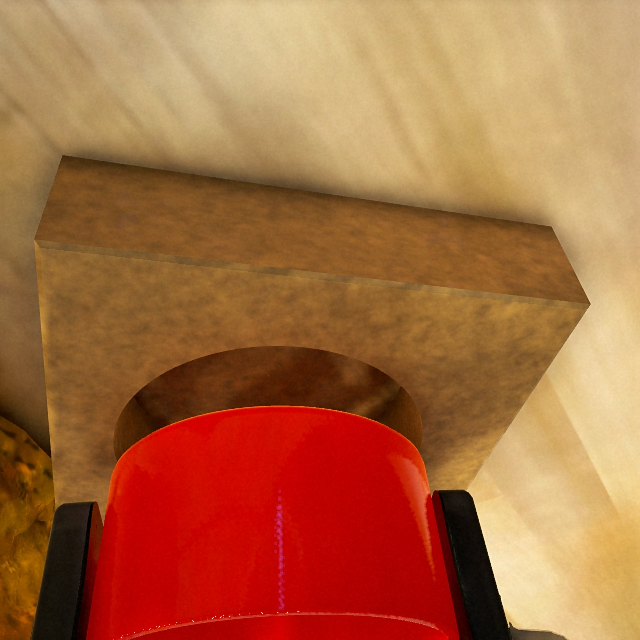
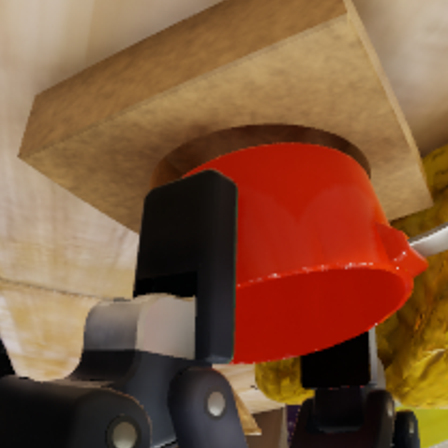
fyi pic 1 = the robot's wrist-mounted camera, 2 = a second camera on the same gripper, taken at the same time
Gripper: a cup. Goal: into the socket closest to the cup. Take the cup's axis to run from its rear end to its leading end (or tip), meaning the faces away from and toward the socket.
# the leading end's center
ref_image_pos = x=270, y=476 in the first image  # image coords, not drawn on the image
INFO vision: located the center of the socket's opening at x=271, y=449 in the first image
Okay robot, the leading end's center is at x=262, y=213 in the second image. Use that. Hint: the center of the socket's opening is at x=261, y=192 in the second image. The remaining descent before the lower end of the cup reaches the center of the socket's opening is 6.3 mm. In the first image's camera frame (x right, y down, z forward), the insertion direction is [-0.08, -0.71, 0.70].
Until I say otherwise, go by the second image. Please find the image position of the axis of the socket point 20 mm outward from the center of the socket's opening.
x=265, y=259
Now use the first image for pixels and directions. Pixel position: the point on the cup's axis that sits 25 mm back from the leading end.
x=273, y=609
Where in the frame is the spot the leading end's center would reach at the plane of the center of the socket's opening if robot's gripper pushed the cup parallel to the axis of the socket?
x=269, y=449
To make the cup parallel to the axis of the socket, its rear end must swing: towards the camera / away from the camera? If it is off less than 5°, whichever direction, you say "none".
towards
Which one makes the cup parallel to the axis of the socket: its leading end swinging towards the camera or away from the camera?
away
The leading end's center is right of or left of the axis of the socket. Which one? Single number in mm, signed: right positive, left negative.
-0.3
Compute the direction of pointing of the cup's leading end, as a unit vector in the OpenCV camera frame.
[-0.07, -0.81, 0.59]
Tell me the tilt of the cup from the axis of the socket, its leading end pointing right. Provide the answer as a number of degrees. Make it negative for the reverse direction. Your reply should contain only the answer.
0
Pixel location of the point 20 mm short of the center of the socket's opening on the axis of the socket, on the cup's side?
x=274, y=540
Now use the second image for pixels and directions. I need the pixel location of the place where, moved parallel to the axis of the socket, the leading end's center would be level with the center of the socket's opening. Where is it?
x=261, y=193
